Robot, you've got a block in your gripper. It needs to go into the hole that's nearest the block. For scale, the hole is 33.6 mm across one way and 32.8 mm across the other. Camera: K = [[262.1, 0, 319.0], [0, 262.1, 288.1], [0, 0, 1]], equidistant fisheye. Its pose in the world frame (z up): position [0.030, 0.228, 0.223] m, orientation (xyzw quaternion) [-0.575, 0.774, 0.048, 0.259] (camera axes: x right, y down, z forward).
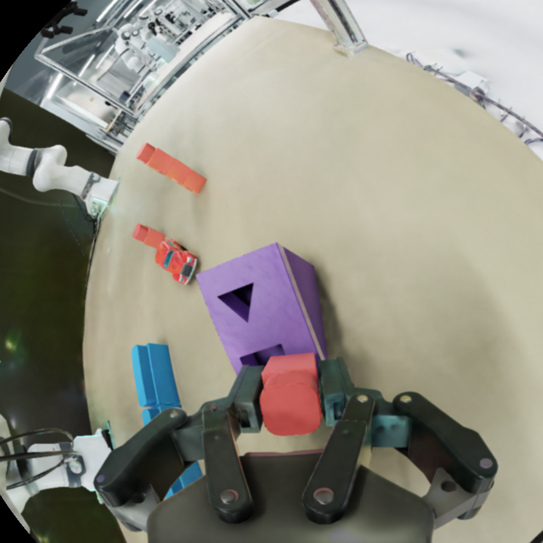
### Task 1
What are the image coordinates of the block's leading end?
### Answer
(295, 376)

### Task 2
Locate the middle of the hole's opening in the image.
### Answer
(268, 371)

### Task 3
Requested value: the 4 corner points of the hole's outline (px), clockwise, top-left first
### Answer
(239, 357), (281, 343), (298, 383), (257, 396)

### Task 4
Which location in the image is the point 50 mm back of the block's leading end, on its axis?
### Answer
(291, 404)

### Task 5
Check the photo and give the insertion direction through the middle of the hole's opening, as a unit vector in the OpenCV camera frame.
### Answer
[-0.06, -0.10, 0.99]

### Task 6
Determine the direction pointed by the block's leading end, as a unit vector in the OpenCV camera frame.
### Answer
[-0.05, 0.02, 1.00]

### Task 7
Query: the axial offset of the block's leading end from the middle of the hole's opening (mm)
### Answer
3 mm

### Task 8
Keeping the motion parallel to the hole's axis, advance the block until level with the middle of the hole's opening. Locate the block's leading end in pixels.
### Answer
(295, 374)

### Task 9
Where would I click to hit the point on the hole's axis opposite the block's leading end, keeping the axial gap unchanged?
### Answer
(268, 373)

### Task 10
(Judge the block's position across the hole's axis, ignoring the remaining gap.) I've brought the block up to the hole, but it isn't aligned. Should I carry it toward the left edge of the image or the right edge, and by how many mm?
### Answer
The left edge, 19 mm

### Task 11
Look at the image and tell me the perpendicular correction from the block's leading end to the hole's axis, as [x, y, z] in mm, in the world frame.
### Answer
[5.3, 15.2, 10.3]

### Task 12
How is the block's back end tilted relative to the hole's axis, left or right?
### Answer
left

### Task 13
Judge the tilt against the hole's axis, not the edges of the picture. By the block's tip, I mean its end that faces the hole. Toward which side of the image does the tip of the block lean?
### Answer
Right

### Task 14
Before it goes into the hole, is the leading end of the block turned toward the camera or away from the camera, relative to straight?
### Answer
away

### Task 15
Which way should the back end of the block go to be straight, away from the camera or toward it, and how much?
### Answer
Away from the camera, 7 degrees.

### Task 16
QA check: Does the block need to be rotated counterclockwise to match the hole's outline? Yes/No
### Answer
Yes

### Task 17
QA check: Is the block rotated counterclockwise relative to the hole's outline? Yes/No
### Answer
No

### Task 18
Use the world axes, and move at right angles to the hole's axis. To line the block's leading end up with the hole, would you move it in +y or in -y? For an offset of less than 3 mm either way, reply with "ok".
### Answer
+y

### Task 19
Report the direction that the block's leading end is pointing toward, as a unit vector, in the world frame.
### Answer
[0.33, 0.42, -0.84]

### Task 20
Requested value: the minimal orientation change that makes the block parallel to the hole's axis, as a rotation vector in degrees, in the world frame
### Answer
[-1, -6, -3]
